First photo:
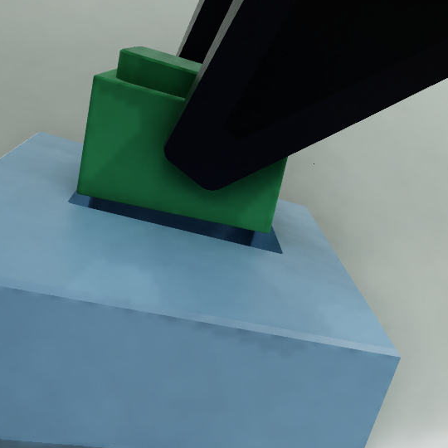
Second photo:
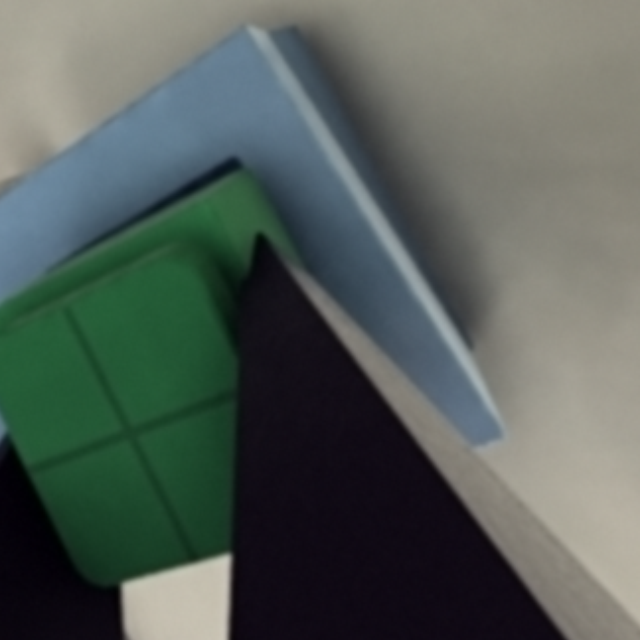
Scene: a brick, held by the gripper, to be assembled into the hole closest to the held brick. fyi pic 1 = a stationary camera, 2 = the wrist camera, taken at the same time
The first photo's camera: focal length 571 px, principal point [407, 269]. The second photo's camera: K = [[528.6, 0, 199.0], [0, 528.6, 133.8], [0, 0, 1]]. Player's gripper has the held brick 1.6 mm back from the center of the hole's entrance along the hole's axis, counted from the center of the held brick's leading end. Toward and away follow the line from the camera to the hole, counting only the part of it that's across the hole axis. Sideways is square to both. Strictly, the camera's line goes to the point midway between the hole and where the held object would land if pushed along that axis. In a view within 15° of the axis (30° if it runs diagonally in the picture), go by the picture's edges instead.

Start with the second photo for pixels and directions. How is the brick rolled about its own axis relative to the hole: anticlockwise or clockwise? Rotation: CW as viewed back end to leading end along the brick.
Clockwise
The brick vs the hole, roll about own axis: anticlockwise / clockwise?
Clockwise
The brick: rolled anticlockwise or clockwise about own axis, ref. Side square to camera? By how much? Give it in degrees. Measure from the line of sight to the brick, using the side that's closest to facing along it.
29° clockwise
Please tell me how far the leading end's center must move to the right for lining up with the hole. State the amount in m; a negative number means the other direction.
-0.0005
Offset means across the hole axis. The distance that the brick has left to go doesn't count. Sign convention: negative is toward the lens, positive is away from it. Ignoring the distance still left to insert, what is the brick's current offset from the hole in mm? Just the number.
-1.7
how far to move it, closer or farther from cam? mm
farther, 1.7 mm
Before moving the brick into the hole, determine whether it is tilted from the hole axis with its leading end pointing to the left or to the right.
Right
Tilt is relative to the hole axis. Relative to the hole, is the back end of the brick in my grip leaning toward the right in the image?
No
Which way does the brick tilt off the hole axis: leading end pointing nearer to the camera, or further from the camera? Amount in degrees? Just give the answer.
1° further
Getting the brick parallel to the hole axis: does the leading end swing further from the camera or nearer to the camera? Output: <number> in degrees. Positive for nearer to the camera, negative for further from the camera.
1
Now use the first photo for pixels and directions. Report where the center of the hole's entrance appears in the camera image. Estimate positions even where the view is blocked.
[184, 202]
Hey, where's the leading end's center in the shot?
[184, 192]
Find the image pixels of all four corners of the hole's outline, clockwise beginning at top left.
[99, 158], [263, 203], [283, 254], [67, 202]
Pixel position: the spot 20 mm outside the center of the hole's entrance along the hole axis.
[211, 103]
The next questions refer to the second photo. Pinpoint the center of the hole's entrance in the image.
[199, 323]
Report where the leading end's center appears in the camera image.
[204, 320]
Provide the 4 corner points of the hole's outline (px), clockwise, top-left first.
[42, 271], [235, 153], [380, 382], [167, 471]
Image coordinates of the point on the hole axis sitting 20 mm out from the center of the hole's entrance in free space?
[149, 417]
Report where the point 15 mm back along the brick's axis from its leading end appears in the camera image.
[165, 380]
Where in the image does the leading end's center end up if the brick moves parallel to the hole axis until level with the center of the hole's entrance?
[207, 315]
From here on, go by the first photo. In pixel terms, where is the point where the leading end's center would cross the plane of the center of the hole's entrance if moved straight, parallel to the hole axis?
[182, 200]
